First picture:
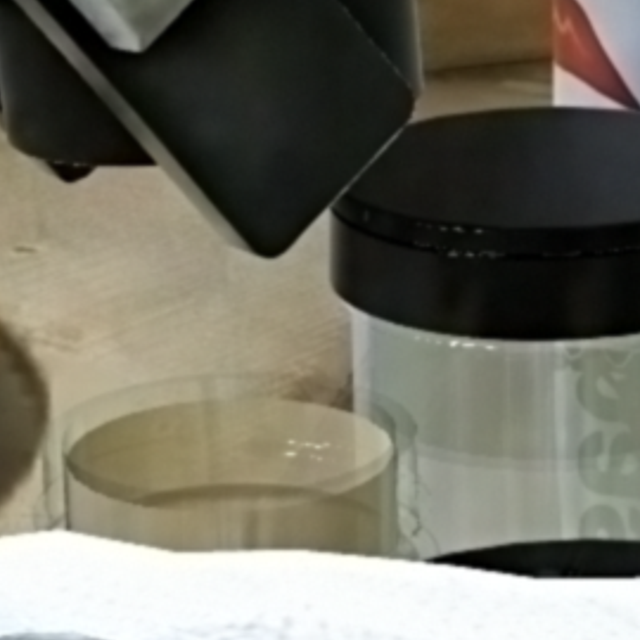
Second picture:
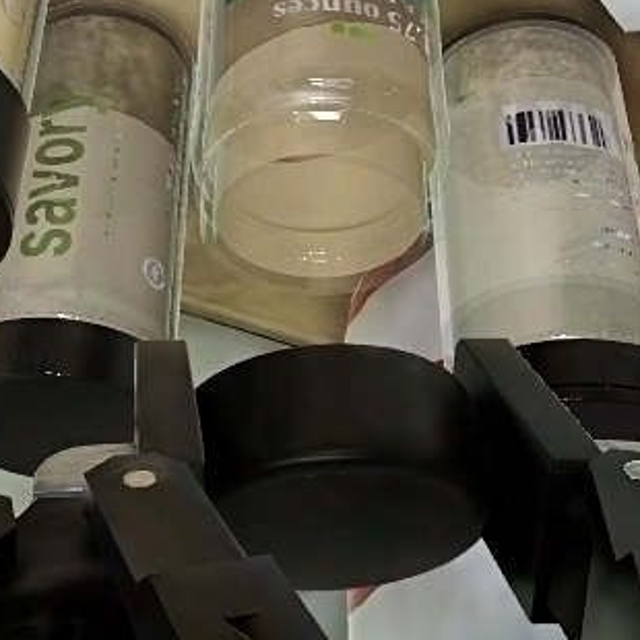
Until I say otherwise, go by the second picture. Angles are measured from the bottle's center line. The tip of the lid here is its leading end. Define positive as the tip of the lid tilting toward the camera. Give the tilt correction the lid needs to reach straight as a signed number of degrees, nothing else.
2

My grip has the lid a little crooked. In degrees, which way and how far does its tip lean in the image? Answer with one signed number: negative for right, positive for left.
5°

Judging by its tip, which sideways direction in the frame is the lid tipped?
Left

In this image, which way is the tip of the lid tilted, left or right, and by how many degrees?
Left, 5 degrees
